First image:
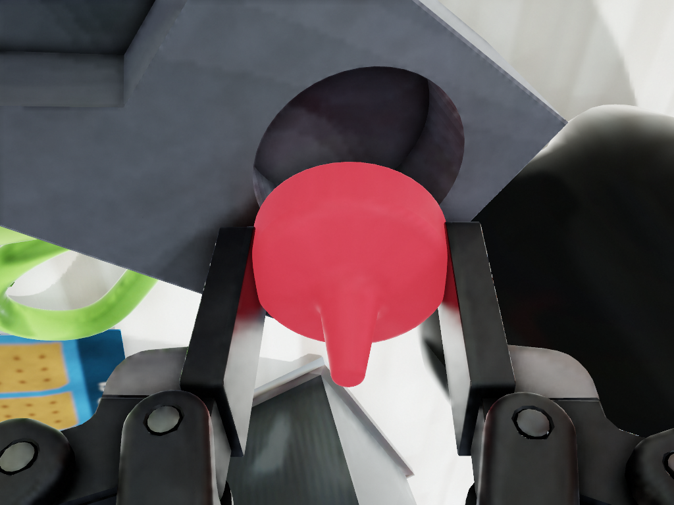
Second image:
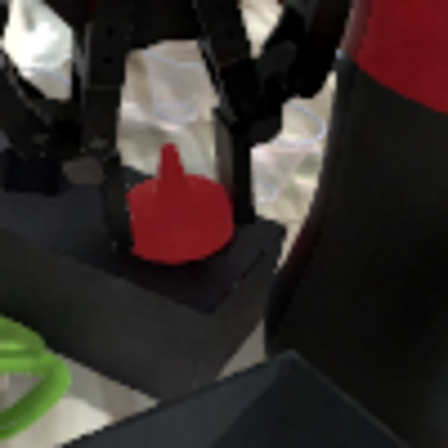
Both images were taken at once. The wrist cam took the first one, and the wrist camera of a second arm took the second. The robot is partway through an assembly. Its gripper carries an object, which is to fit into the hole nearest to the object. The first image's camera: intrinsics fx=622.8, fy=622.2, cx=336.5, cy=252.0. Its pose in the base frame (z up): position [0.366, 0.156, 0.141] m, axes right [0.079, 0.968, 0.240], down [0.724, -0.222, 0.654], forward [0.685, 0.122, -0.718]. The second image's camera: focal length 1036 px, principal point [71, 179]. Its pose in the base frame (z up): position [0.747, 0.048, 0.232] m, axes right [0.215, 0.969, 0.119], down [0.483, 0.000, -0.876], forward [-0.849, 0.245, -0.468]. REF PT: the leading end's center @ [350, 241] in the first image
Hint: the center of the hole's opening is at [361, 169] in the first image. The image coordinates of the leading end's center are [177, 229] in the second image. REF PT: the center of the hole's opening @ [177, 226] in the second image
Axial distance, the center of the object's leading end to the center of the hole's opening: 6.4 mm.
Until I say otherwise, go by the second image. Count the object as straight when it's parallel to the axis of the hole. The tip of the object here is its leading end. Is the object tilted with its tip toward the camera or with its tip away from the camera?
It's tilted 5° with its tip away from the camera.

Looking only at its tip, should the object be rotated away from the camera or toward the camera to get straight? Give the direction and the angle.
Toward the camera, 5°

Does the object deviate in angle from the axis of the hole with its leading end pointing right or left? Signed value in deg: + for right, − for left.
14

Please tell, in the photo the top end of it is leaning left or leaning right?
left

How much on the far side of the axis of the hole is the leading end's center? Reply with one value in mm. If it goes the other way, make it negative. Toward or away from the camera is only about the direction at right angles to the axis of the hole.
-13.4

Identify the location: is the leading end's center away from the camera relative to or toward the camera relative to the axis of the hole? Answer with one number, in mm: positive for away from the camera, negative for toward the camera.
-13.4

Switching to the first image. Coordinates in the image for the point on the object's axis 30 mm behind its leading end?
[348, 359]

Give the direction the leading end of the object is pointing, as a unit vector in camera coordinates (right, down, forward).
[0.03, -0.68, 0.73]

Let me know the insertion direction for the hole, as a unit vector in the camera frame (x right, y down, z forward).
[-0.24, -0.65, 0.72]

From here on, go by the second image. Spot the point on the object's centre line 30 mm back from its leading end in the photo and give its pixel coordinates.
[169, 156]

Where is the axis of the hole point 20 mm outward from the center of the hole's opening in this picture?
[186, 179]

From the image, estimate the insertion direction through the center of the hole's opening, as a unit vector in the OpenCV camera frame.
[-0.12, 0.88, 0.47]

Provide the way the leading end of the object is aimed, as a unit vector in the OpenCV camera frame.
[0.15, 0.85, 0.50]

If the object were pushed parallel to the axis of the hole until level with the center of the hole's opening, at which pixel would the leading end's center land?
[174, 245]

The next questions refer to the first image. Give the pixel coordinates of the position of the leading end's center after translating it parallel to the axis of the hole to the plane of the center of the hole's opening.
[342, 221]
